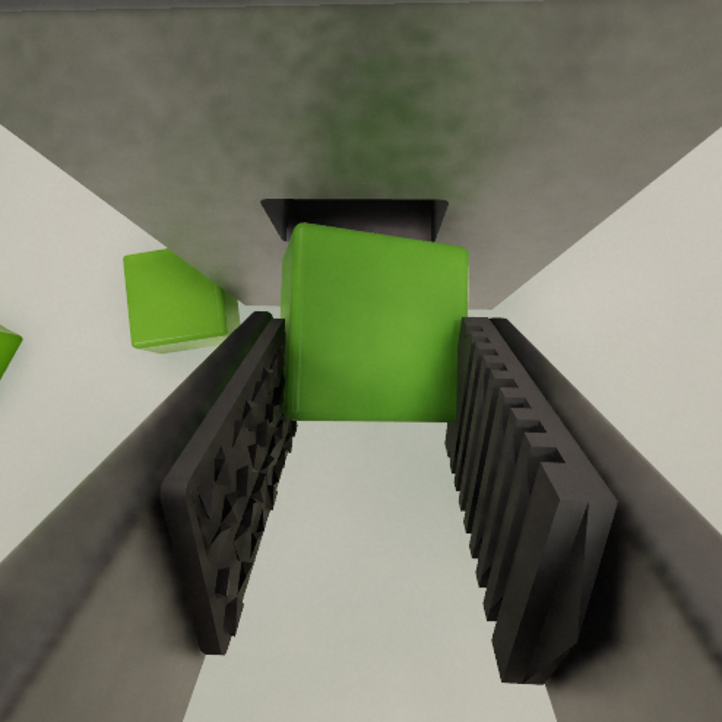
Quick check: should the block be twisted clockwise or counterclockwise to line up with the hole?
counterclockwise
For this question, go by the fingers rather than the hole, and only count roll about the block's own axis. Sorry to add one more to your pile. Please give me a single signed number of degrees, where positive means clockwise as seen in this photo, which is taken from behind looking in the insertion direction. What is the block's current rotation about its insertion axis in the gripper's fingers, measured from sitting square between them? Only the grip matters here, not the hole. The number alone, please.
19
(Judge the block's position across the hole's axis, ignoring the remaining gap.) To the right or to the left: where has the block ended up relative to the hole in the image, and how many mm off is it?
To the right, 3.0 mm
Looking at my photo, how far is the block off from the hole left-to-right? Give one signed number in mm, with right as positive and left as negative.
+3.0 mm
